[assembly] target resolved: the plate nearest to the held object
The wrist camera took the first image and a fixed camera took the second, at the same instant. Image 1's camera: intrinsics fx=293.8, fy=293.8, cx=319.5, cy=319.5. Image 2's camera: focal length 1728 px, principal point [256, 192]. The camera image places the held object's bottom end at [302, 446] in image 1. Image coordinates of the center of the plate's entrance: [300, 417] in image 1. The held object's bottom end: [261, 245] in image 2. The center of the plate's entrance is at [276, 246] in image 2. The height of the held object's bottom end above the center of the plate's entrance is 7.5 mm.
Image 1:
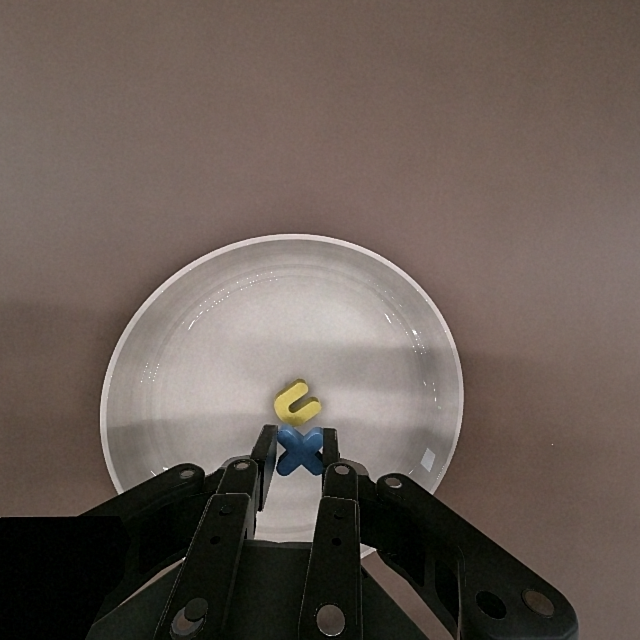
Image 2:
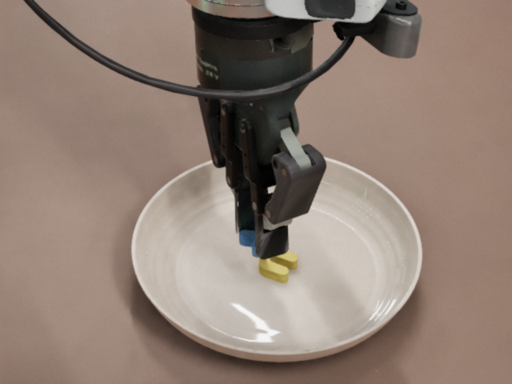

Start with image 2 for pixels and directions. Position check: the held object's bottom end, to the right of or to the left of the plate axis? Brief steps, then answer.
Leading end at [261, 245], plate at [276, 246]
Gap along the axis ≈ 7.5 mm
Pushed straight in, it lands at [261, 253]
Its miss has a component of 15.2 px to the left
Scale that way ≈ 1.47 px/mm
Offset = 15.2 / 1.47 = 10.3 mm
So: Left

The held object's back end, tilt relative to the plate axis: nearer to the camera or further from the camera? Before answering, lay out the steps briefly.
Leading end at [261, 245]
10 mm back along its center line: [261, 232]
If it were straight, that would be at [261, 234]
The difference has a component of 1.7 px further from the camera
At about 1.02 px/mm, that's 1.7 / 1.02 = 1.7 mm
Its back end leans asin(1.7 / 10) = 10° that way, so its leading end points nearer to the camera
So: Further

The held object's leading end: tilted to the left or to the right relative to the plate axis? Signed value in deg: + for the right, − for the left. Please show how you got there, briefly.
Leading end at [261, 245]
10 mm back along its center line: [261, 232]
If it were straight, that would be at [261, 234]
The difference has a component of 1.0 px to the left
At about 1.48 px/mm, that's 1.0 / 1.48 = 0.7 mm
Its back end leans asin(0.7 / 10) = 4° that way, so its leading end points to the right
So: 4

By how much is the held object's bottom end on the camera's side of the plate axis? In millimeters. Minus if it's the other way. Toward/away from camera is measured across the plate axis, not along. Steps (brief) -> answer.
Image 2: leading end at [261, 245], plate at [276, 246]
Image 1: leading end at [302, 446], plate at [300, 417]
Let g be the gap along the axis, d the offset away from image 2's camera, and s the offset to the right in image 2
s ≈ -10.4 mm
In image 2 it looks 0.8 mm out along the axis: 0.72 g + 0.69 d = 0.8
In image 1 it looks 14.1 mm out along the axis: 0.43 g - 0.61 d - 0.67 s = 14.1
Solving: g = 7.4 mm, d = -6.5 mm
So: 6.5
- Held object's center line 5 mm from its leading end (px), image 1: [301, 451]
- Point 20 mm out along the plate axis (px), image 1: [304, 435]
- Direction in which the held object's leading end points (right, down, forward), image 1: [0.02, -0.08, 1.00]
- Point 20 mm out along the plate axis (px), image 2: [277, 225]
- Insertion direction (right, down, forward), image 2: [-0.01, 0.74, 0.67]
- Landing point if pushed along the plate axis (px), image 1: [300, 438]

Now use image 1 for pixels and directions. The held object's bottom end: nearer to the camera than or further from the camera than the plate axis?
Further
